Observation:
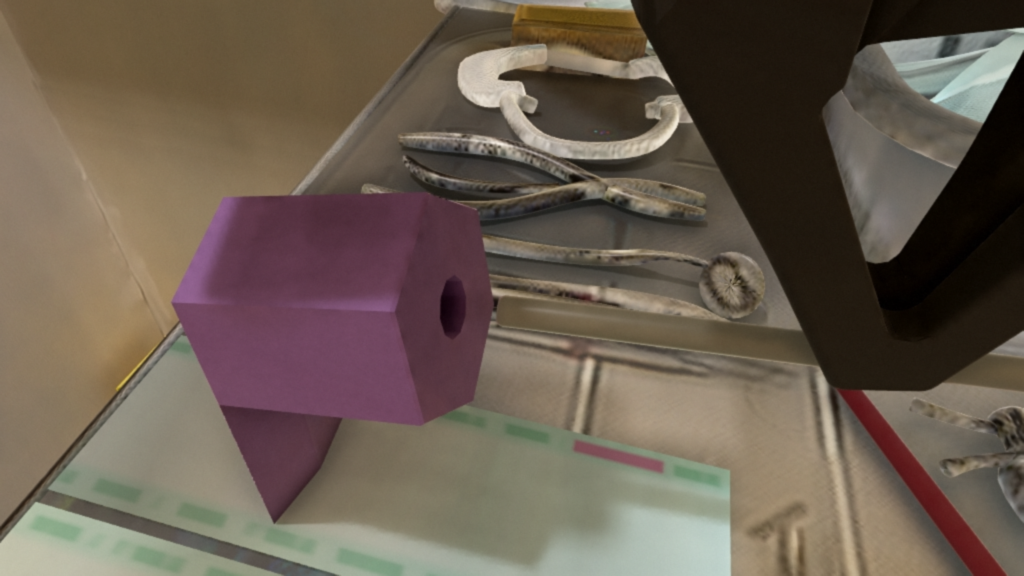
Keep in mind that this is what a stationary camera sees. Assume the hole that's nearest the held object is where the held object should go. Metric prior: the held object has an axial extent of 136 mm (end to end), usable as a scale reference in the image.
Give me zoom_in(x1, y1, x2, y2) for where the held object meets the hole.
zoom_in(370, 140, 670, 440)
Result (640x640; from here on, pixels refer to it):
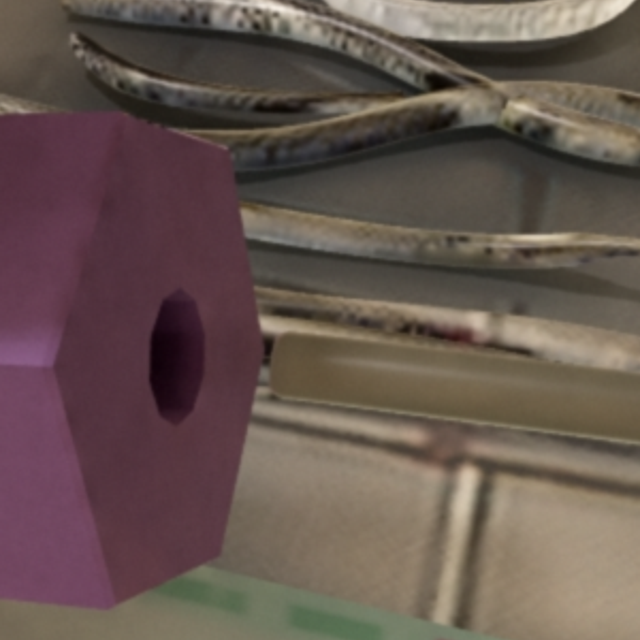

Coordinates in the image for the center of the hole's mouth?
[178, 356]

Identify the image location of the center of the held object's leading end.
[274, 363]

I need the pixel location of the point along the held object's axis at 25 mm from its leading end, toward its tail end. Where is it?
[591, 402]

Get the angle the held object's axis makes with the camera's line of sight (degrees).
81.6°

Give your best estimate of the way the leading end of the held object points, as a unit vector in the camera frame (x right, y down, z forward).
[-0.98, -0.12, 0.13]

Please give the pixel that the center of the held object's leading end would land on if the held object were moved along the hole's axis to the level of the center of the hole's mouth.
[190, 359]

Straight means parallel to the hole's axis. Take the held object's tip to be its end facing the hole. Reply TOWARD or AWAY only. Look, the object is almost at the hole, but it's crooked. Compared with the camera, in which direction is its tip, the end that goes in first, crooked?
TOWARD

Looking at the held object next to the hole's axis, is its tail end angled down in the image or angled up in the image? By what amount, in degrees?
Down, 4.8°

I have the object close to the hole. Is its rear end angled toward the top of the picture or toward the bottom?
Bottom

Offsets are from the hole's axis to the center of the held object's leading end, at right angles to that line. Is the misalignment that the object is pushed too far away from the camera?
Yes

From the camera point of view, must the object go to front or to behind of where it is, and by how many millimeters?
To front, 2.6 mm
